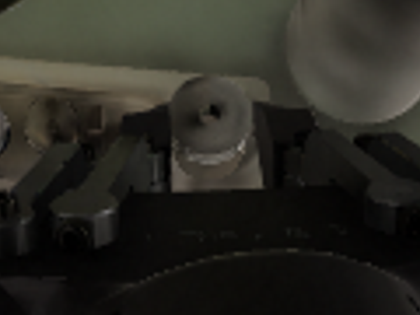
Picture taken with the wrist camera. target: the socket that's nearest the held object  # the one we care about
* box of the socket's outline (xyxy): [171, 109, 244, 180]
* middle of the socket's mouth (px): [208, 144]
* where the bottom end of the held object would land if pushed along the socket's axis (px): [201, 159]
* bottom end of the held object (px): [208, 124]
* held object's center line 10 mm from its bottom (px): [209, 114]
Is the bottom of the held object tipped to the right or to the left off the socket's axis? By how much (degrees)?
Unclear from this view: somewhere between 24° left and 5° right. I'd look again from closer, or from another side.
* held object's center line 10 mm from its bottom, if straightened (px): [210, 115]
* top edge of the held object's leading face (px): [207, 86]
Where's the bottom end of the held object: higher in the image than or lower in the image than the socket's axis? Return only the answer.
lower
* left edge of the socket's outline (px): [171, 144]
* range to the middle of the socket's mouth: 28.9 cm
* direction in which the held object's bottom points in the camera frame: [0.01, 0.49, 0.87]
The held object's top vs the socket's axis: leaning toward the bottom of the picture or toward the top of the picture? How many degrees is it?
Can't tell exactly from this view: somewhere between 9° up and 21° down. A closer look or another angle would help.
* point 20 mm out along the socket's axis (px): [211, 130]
